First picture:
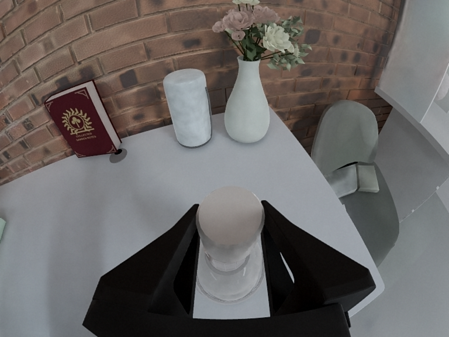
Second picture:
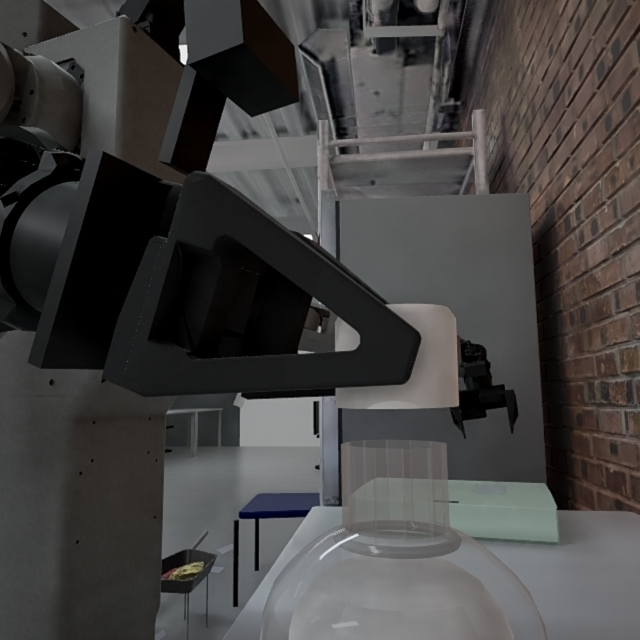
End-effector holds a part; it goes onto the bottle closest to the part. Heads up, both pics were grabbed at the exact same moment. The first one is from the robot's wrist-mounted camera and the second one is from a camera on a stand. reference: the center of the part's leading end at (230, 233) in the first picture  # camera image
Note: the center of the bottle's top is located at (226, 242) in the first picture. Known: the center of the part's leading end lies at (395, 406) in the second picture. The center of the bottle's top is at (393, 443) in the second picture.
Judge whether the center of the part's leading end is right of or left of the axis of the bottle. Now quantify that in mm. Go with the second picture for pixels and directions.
right, 1.0 mm

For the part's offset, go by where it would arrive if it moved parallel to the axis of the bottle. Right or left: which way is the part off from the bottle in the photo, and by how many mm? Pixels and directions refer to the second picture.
Right, 1.0 mm

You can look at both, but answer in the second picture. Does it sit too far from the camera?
No.

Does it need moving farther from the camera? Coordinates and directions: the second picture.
Yes.

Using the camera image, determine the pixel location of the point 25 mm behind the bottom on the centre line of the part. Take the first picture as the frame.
(230, 217)

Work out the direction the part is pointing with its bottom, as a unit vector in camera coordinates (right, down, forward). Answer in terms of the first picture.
[0.02, 0.64, 0.77]

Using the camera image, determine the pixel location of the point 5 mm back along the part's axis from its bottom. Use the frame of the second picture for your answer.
(395, 389)

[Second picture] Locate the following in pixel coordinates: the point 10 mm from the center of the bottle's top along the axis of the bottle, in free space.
(392, 410)

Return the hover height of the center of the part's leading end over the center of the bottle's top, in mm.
11.5 mm

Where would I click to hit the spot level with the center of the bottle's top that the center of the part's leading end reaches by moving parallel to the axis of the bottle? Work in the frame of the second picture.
(396, 444)

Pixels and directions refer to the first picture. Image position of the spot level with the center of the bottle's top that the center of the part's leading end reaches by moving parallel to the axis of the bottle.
(230, 239)

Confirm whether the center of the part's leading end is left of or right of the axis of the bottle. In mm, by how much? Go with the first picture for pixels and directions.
right, 2.9 mm

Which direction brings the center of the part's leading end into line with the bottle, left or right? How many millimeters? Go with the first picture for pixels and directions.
left, 2.9 mm
